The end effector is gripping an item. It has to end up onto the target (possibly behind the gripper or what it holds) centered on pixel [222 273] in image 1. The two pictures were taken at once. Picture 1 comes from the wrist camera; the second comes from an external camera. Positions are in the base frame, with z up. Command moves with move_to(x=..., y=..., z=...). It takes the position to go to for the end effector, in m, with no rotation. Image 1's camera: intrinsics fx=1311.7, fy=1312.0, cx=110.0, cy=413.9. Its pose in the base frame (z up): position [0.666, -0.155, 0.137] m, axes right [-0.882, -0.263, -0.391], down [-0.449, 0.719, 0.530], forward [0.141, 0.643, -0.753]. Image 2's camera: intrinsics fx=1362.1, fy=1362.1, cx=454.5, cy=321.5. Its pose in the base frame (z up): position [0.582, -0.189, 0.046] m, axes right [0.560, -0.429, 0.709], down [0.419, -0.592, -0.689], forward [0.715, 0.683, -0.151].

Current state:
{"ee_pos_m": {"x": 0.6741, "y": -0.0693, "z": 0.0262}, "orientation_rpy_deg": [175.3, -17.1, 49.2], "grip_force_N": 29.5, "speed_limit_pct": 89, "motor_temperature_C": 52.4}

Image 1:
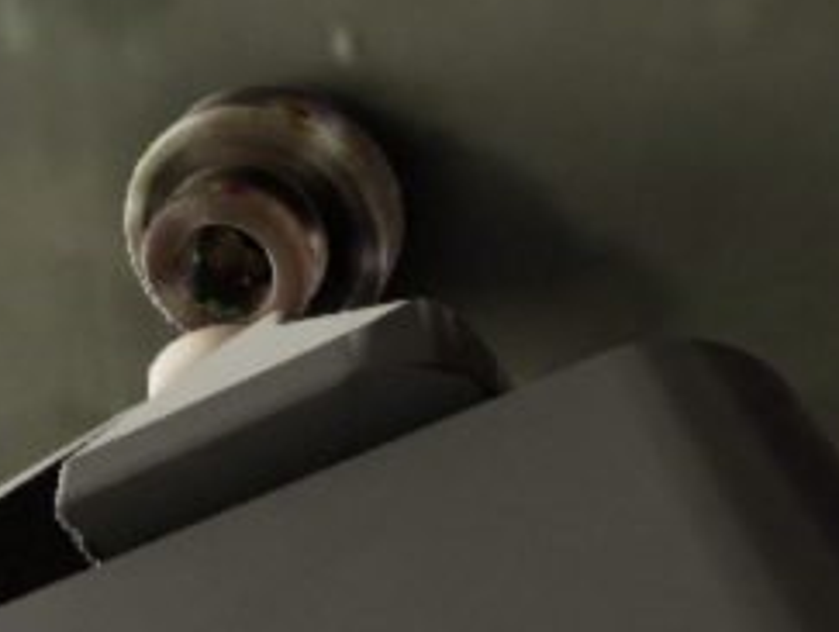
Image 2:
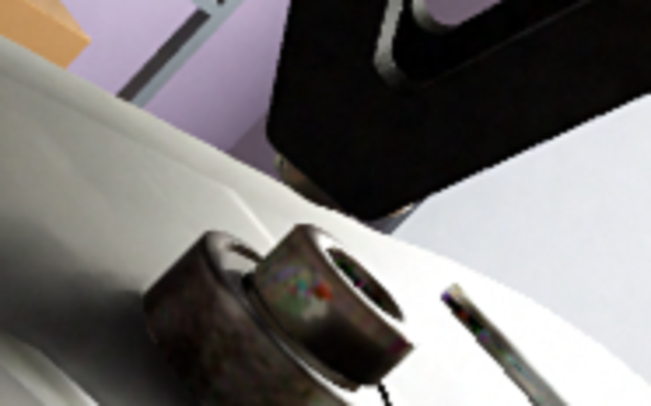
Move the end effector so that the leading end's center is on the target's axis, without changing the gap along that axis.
move_to(x=0.6789, y=-0.0772, z=0.0262)

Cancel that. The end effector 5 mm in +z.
move_to(x=0.6741, y=-0.0693, z=0.0312)
